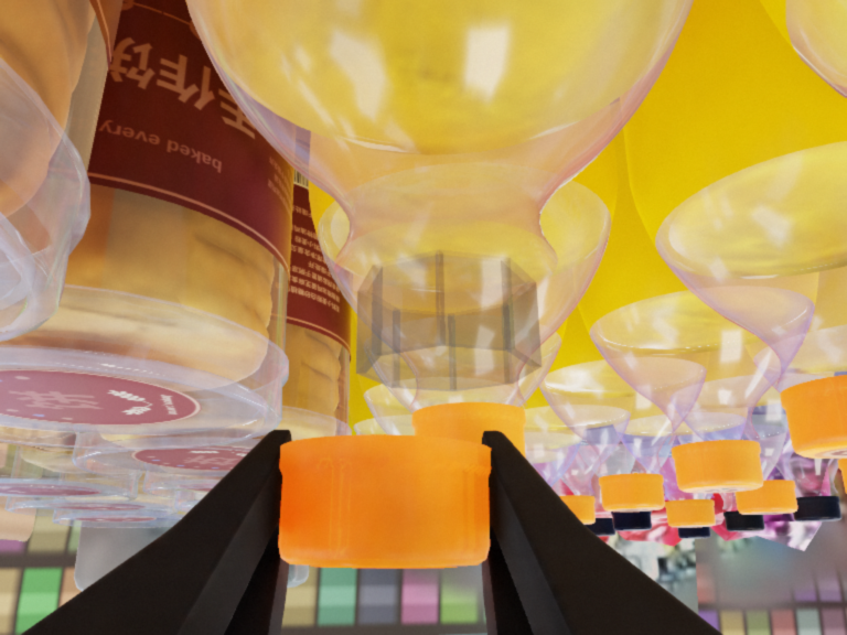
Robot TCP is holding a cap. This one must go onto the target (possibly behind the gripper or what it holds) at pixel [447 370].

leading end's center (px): (386, 450)
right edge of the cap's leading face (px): (491, 451)
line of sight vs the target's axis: 75°
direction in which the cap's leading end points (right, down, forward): [0.01, -0.95, 0.31]
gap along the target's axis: 10 mm
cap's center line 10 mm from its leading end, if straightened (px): (386, 519)
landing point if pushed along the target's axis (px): (387, 387)
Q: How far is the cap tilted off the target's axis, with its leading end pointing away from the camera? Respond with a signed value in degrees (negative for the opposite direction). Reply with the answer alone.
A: -1
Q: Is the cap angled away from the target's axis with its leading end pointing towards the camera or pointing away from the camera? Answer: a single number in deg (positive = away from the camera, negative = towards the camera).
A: -1
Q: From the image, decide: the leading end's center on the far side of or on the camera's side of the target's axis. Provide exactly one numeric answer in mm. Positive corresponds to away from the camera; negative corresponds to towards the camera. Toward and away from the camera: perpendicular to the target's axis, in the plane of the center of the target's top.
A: +10
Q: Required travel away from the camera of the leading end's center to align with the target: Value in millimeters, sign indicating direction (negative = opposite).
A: -10
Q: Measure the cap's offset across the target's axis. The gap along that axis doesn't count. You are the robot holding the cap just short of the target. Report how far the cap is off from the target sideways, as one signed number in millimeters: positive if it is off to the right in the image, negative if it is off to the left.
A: -9 mm
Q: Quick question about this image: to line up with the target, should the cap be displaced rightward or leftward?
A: It should be displaced rightward.
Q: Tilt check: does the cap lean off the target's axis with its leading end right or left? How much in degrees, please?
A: 1° right
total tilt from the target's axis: 2°
